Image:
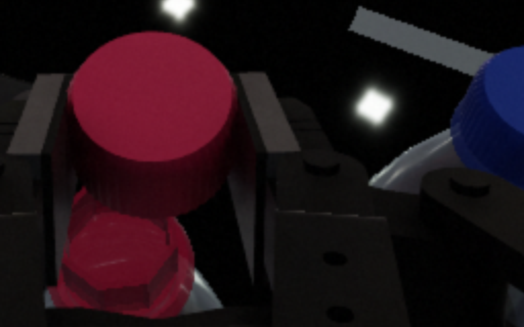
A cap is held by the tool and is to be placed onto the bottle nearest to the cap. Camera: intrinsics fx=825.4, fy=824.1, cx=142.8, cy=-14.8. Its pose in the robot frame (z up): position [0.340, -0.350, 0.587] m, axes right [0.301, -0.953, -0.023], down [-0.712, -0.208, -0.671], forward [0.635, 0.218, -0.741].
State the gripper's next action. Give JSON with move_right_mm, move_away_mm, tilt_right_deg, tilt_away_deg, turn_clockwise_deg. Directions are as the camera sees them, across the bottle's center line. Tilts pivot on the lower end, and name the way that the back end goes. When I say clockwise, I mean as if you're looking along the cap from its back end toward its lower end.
{"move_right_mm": -7.9, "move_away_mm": -5.5, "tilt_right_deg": -1, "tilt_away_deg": -1, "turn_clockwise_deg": 0}
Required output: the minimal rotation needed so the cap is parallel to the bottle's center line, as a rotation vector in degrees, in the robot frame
[0, -1, 0]
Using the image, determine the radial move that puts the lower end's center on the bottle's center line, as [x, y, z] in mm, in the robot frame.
[-8.0, 5.4, 0.0]
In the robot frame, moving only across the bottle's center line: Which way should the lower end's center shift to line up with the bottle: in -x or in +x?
-x
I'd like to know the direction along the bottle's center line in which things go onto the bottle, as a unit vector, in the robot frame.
[0.00, 0.00, -1.00]
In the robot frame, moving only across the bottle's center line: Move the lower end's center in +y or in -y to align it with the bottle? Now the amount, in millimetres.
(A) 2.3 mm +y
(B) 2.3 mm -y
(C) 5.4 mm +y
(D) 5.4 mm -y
C
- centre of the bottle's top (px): (116, 230)
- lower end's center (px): (152, 143)
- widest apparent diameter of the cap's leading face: 165 px
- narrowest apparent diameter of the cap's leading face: 141 px
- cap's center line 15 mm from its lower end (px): (151, 95)
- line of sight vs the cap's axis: 33°
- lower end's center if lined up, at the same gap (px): (110, 173)
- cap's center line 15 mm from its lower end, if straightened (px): (151, 97)
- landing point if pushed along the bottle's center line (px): (154, 202)
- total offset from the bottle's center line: 9.6 mm
